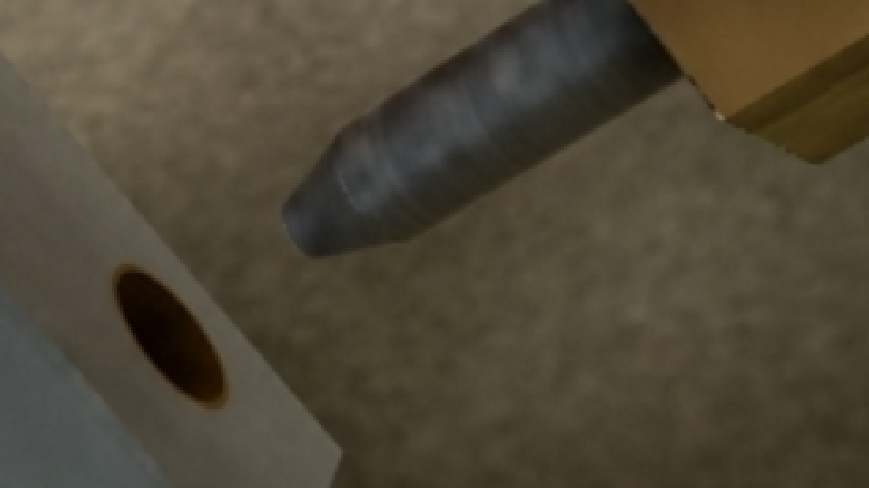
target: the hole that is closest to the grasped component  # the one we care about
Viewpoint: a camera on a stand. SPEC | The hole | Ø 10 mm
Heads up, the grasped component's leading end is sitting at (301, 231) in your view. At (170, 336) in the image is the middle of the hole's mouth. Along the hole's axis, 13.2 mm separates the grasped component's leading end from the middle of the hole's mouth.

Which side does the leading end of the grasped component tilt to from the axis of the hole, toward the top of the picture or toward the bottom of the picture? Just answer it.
up
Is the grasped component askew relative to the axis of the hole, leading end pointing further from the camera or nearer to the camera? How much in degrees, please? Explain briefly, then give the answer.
If it were straight, the grasped component would be seen about 71° from end-on
It's seen about 60° from end-on
Its rear end leans 71 - 60 = 11° nearer to the camera, so its leading end points further from the camera
=> further, 11°
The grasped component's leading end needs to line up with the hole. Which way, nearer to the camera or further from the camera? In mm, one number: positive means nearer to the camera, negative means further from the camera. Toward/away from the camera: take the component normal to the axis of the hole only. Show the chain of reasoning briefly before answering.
Leading end at (301, 231), hole at (170, 336)
Gap along the axis ≈ 13.2 mm
Pushed straight in, it lands at (140, 352)
Its miss has a component of 34.3 px nearer to the camera
Scale that way ≈ 6.01 px/mm
Offset = 34.3 / 6.01 = 5.7 mm
=> -5.7
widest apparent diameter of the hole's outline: 158 px
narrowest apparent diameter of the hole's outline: 58 px
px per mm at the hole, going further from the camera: 5.9
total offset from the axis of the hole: 5.7 mm
